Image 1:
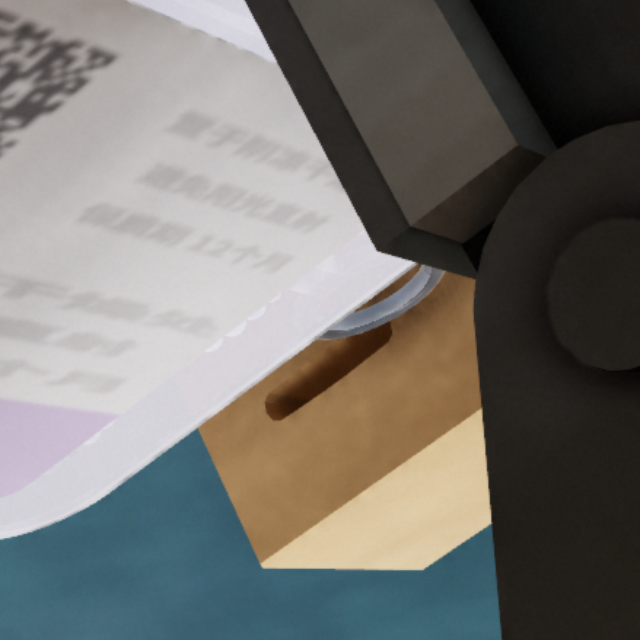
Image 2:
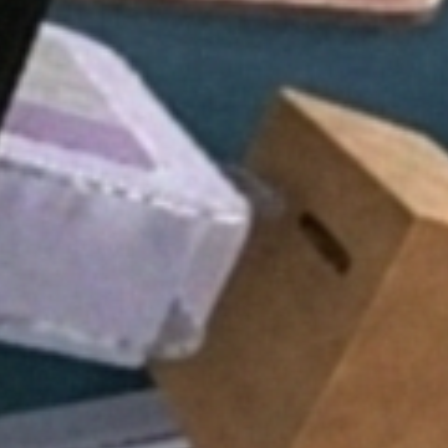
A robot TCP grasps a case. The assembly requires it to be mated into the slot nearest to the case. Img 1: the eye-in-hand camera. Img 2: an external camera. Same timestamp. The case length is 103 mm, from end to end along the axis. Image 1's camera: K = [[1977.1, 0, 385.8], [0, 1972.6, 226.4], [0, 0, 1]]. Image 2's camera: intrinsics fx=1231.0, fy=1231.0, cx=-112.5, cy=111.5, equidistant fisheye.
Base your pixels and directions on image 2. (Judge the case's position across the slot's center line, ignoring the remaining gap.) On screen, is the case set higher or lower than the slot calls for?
higher
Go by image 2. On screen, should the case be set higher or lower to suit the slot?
lower
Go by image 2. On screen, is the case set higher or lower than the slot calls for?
higher
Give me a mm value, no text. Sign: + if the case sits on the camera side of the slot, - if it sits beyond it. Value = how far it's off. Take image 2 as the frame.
-9.5
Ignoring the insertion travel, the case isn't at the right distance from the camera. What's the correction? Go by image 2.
Bring it closer to the camera.
